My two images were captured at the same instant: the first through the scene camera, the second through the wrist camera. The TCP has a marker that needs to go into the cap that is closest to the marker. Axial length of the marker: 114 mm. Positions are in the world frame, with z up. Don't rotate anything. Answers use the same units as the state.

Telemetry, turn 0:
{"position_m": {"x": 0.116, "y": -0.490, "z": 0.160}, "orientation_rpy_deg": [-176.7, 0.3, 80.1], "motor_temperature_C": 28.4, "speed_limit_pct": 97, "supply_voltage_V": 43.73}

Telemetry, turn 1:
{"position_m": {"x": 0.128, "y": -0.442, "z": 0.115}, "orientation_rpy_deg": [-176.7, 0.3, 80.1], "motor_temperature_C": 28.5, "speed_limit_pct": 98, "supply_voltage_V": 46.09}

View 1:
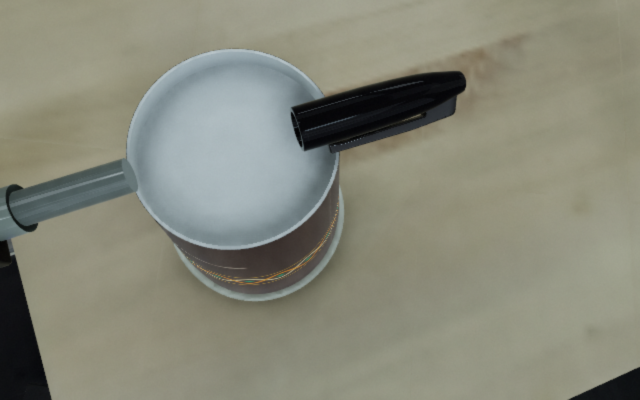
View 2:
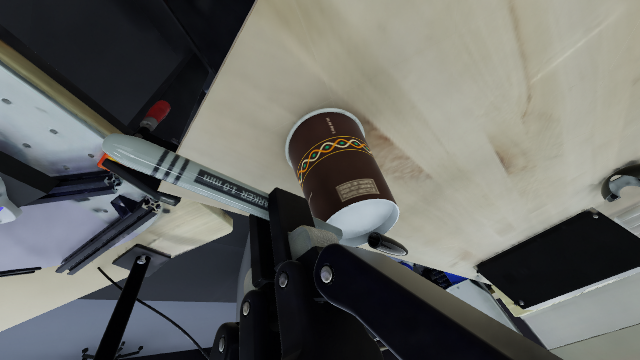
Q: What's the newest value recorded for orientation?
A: [-176.7, 0.3, 80.1]

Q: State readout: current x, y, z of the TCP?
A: {"x": 0.128, "y": -0.442, "z": 0.115}

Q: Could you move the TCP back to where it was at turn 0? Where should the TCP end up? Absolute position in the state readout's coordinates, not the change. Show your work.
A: Now at {"x": 0.128, "y": -0.442, "z": 0.115}
Move by {"x": -0.012, "y": -0.048, "z": 0.045}
x: 0.128 - 0.012 = 0.116
y: -0.442 - 0.048 = -0.490
z: 0.115 + 0.045 = 0.160
Final answer: {"x": 0.116, "y": -0.490, "z": 0.160}
